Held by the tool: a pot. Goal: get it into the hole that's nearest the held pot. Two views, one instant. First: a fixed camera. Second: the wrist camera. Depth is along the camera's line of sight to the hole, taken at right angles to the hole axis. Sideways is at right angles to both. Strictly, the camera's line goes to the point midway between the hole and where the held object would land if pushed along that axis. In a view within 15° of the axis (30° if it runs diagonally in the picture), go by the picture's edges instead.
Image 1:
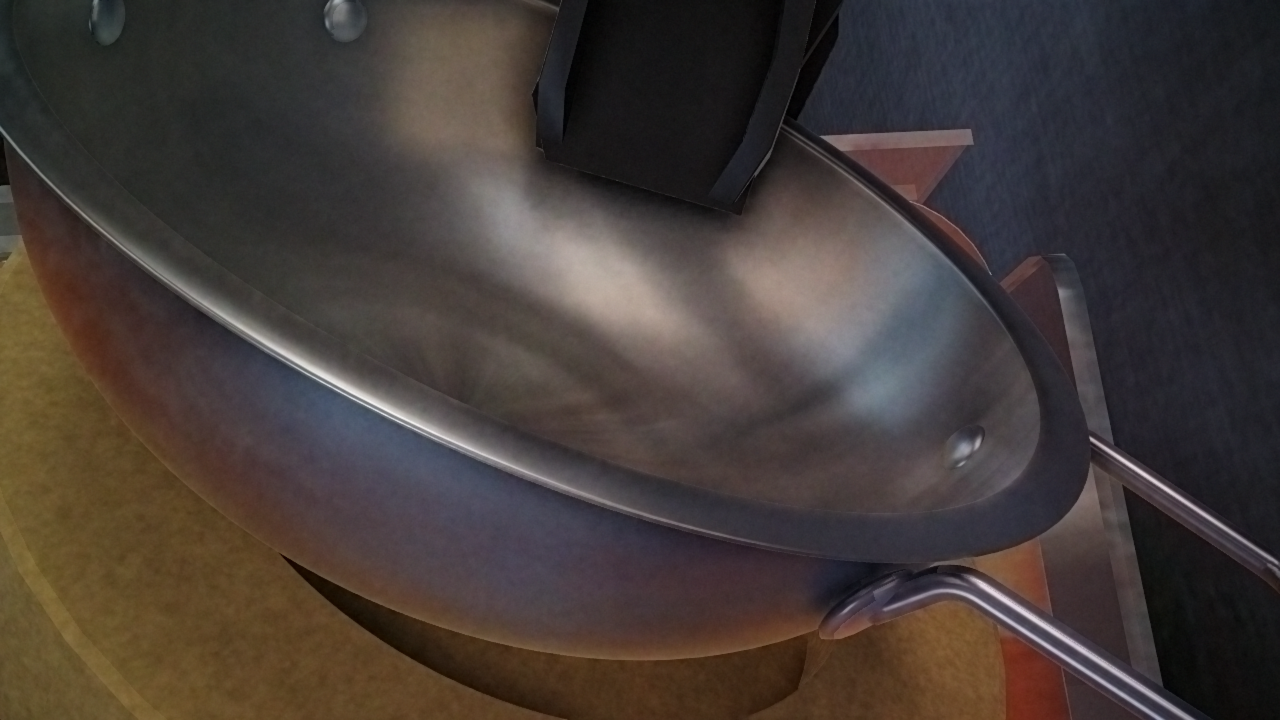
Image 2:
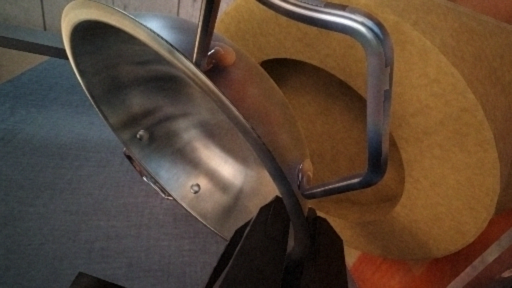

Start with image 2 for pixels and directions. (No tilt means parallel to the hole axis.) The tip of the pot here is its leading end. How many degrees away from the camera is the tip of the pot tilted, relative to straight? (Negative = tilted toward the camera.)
2°

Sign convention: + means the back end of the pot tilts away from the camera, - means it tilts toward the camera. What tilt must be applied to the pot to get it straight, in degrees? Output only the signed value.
+2

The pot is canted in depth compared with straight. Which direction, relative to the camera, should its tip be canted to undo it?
Toward the camera

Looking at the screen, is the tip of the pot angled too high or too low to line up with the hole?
Too high

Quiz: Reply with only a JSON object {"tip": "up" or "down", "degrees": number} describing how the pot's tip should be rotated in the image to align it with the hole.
{"tip": "down", "degrees": 5}

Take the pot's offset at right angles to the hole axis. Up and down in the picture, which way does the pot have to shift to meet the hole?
Down

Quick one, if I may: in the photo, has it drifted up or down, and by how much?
Up, 29.5 mm
